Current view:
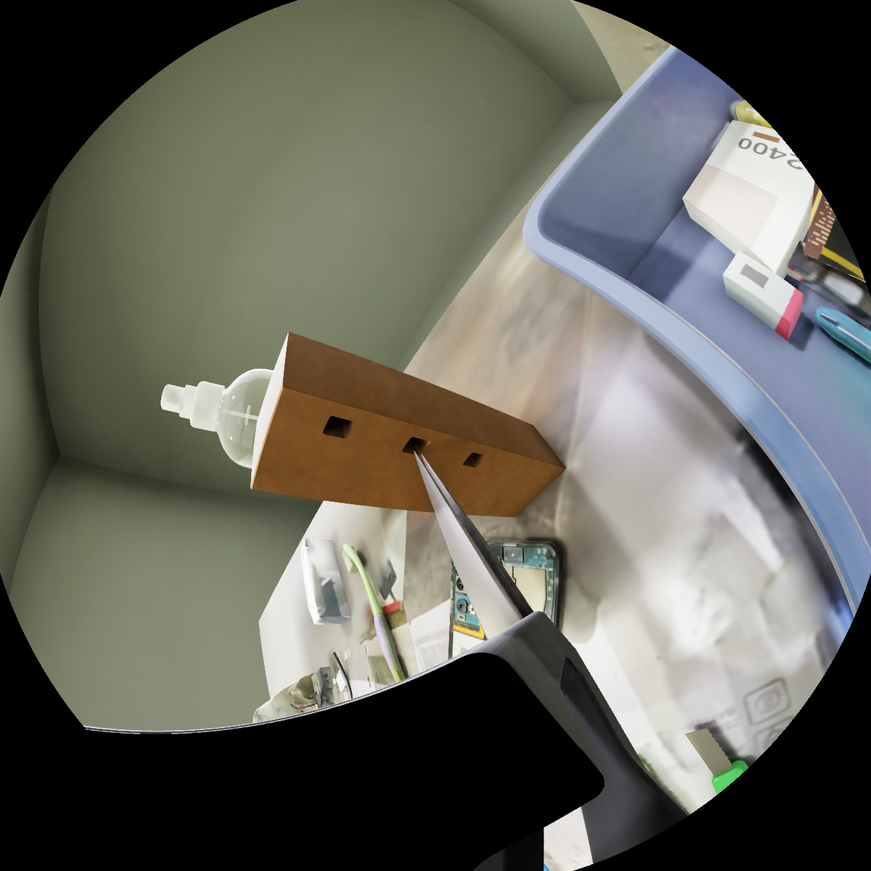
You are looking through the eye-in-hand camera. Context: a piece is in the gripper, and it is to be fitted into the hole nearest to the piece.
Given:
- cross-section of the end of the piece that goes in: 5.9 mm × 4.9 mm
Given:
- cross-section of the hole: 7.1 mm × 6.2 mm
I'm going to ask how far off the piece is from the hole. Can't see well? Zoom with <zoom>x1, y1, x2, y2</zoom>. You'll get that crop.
<zoom>370, 430, 480, 540</zoom>
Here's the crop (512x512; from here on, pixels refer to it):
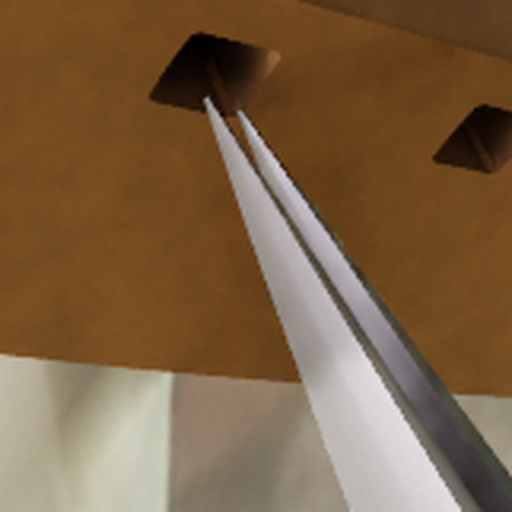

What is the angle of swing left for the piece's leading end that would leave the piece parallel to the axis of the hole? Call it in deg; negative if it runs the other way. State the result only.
-3

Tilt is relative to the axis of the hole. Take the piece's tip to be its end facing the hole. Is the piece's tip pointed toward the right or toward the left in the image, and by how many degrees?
Toward the left, 3°

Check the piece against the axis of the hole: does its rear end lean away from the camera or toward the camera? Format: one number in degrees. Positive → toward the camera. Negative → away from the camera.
1

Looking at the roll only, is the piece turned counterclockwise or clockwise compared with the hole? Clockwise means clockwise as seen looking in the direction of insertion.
Clockwise

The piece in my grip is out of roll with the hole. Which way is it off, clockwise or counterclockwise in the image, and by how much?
Clockwise, by 10°.

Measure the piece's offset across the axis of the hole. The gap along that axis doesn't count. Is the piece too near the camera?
No

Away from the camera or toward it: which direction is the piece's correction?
Toward the camera.

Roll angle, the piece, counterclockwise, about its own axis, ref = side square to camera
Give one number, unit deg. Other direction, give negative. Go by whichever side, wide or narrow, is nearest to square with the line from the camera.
30
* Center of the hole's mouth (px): (214,76)
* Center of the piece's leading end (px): (224,105)
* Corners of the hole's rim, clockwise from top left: (193,30), (285,53), (235,119), (143,99)
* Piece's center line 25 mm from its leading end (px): (384,410)
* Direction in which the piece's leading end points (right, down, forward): [-0.38, -0.63, 0.68]
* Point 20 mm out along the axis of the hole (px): (322,326)
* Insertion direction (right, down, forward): [-0.33, -0.66, 0.67]

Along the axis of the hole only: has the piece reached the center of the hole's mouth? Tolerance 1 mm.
Yes
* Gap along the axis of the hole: 0.2 mm
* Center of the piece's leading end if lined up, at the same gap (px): (216,79)
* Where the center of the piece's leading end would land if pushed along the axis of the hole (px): (223,103)
